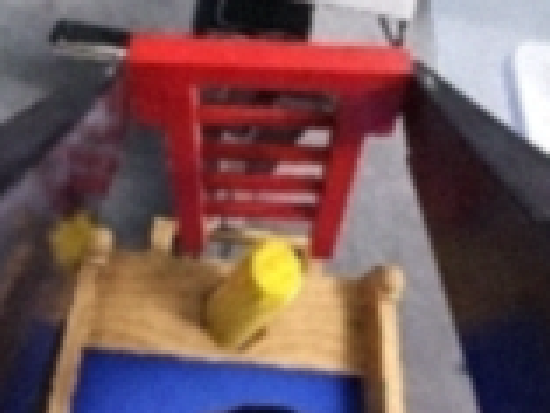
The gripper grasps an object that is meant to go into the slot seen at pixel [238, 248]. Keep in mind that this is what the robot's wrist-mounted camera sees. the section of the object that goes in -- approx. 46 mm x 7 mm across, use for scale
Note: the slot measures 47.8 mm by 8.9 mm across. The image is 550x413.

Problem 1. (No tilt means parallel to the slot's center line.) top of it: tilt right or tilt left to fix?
right
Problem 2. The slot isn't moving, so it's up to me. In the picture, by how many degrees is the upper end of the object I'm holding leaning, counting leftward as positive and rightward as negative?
12.6°
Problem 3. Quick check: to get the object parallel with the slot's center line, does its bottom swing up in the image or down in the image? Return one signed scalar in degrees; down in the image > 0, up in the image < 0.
-4.4
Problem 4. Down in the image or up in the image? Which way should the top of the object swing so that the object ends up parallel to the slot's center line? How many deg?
down, 4.4°
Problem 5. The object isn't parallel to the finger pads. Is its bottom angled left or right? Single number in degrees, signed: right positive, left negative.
-0.6
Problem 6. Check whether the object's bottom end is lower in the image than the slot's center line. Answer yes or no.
yes
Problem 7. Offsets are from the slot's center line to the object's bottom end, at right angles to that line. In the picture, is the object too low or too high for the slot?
It's too low in the picture.
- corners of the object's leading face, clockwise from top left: (188, 239), (326, 245), (326, 261), (186, 255)
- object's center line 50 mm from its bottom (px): (262, 173)
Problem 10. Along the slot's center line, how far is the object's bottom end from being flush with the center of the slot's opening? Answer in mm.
Unclear from this far: about 11 to 37 mm. A closer look would settle it.
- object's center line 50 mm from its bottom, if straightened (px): (304, 190)
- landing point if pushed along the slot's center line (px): (238, 274)
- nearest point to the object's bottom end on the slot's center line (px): (256, 223)
